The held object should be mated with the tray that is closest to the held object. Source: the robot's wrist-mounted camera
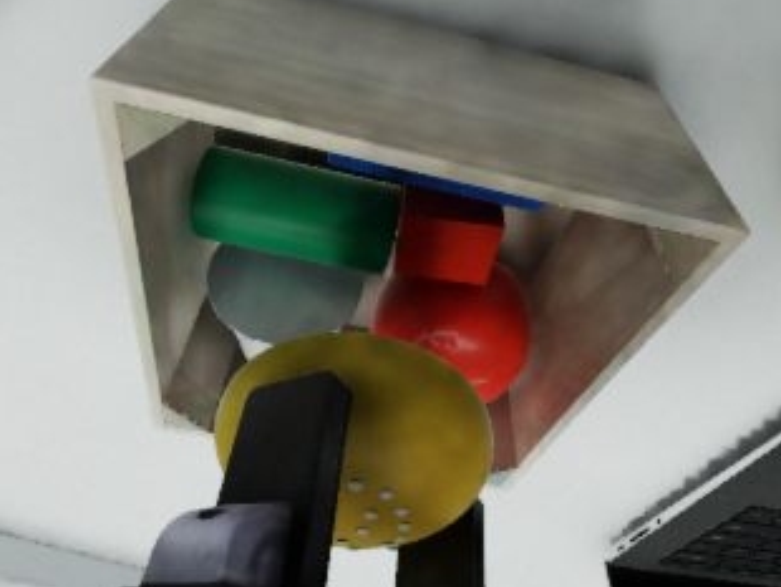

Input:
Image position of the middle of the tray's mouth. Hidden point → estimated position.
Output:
(373, 358)

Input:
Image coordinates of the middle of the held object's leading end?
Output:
(355, 424)

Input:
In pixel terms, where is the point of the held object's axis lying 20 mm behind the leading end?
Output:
(346, 499)

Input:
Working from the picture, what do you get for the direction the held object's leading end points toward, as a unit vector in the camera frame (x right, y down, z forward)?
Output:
[0.07, -0.61, 0.79]

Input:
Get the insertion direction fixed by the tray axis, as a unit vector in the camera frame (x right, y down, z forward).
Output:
[0.08, -0.71, 0.69]

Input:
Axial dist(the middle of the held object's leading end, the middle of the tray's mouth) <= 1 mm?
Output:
No

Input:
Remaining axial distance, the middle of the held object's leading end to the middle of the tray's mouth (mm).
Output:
19.8 mm

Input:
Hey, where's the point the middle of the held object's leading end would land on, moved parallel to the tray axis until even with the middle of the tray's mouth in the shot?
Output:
(363, 359)

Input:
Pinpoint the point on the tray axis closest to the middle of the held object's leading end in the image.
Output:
(366, 423)

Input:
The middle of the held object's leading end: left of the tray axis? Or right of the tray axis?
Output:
Left

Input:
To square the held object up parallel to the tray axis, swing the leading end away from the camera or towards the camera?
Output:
Towards
